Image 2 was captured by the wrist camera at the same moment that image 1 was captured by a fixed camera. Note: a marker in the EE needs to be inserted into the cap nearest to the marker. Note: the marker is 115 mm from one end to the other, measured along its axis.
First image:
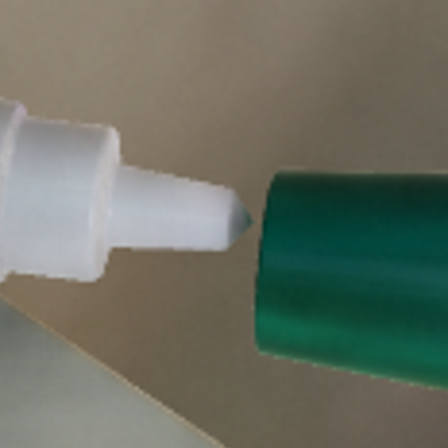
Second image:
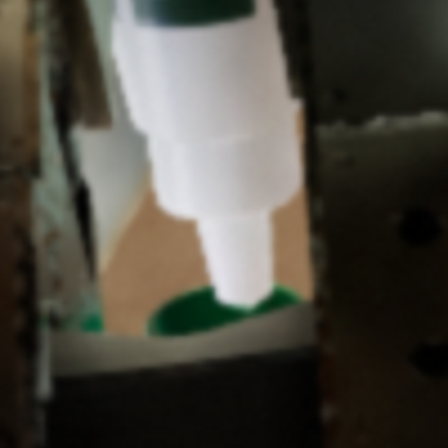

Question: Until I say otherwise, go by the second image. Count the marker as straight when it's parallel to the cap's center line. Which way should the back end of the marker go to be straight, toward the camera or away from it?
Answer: Away from the camera, by 2°.
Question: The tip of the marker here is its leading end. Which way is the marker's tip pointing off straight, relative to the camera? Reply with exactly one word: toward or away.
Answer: away
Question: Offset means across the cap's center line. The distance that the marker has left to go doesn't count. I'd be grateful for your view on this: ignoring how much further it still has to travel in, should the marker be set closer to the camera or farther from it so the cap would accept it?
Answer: farther
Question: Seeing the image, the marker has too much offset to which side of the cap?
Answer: The right
